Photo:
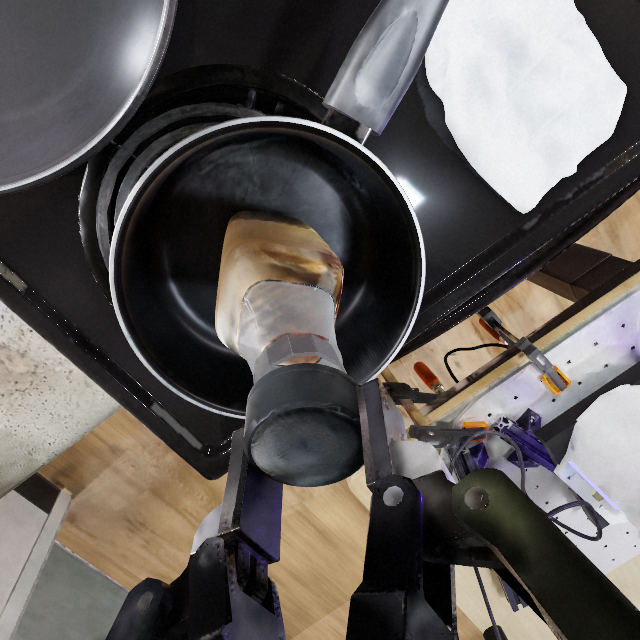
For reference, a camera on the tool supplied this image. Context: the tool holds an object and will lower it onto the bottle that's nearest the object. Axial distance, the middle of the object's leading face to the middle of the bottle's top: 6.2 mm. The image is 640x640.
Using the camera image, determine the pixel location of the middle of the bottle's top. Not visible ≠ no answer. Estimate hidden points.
x=303, y=395

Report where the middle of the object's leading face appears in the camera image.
x=306, y=405

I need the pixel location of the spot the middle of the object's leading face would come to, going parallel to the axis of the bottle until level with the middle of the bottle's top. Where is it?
x=304, y=396

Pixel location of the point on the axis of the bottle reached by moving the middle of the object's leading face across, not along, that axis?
x=306, y=405

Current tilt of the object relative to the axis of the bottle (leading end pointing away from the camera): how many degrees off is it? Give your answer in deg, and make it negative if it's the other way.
-10

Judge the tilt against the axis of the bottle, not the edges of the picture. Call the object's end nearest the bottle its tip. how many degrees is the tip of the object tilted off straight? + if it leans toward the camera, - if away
+10°

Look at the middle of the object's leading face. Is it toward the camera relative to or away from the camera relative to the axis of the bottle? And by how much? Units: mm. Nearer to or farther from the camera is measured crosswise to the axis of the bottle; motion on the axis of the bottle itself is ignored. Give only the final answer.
away, 0.1 mm

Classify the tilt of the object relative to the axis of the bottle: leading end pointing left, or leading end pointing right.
right

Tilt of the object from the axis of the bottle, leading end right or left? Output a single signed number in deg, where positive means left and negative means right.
-9
